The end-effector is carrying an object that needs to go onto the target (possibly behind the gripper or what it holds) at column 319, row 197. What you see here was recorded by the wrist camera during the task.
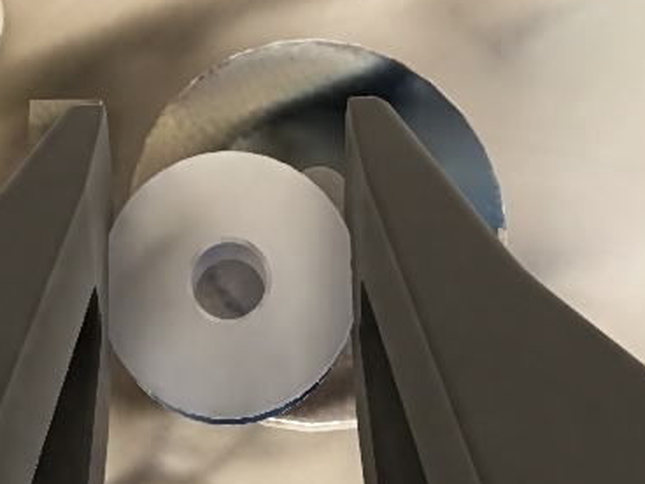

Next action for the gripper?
Move the object 7.9 mm to the right and 9.1 mm toward the top of the picture. Then guide it straight on.
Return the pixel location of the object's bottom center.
(230, 295)
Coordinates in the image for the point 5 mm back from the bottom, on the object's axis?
(229, 286)
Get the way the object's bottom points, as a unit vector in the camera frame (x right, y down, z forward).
[-0.02, 0.41, 0.91]
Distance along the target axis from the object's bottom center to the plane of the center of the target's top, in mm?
Can't tell exactly from nearly end-on: about 0 to 7 mm. A look from the side would settle it.
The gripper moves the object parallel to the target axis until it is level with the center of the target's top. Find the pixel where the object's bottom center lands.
(230, 301)
